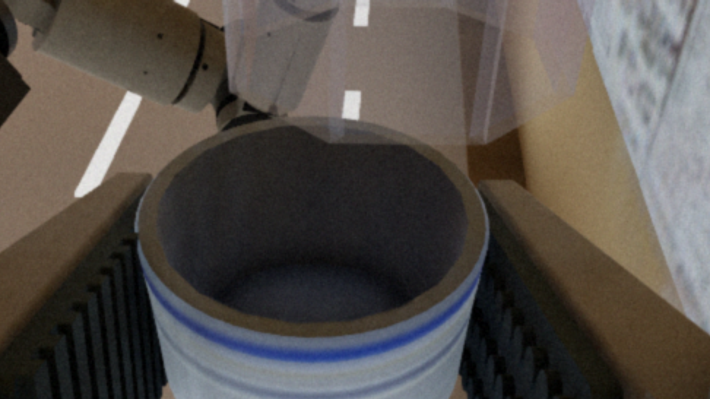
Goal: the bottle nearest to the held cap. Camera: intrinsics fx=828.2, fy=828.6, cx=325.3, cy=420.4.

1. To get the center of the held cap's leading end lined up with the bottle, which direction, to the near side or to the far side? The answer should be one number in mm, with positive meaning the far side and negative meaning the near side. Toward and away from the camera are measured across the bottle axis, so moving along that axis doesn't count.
-2
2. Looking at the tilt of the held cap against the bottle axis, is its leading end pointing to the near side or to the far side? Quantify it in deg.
5° to the near side
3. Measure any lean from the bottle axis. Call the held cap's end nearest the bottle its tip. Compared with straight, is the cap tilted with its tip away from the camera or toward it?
It's tilted with its tip toward the camera.
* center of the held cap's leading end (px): (312, 212)
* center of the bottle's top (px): (399, 63)
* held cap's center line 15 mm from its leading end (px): (312, 323)
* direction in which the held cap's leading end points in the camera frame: [0.01, -0.62, -0.79]
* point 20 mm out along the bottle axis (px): (385, 265)
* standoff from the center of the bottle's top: 15 mm
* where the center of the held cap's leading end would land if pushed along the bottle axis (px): (311, 53)
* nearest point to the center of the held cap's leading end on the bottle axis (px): (388, 223)
